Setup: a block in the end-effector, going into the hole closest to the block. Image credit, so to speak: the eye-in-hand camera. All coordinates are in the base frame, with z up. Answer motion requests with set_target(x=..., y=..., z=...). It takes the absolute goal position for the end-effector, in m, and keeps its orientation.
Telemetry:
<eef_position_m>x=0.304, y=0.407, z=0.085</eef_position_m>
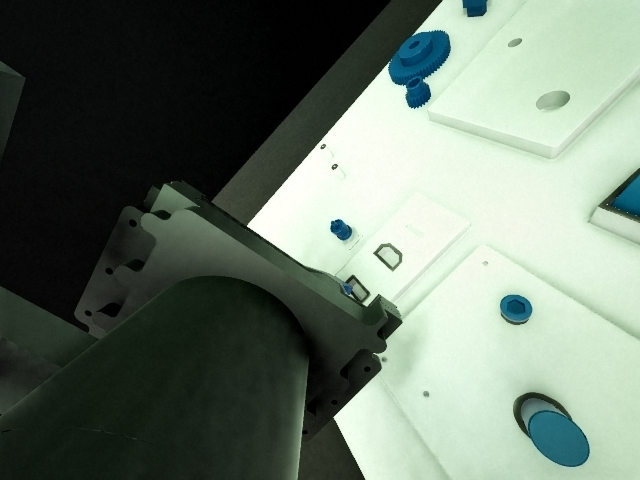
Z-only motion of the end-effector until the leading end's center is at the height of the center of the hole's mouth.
set_target(x=0.304, y=0.407, z=0.079)
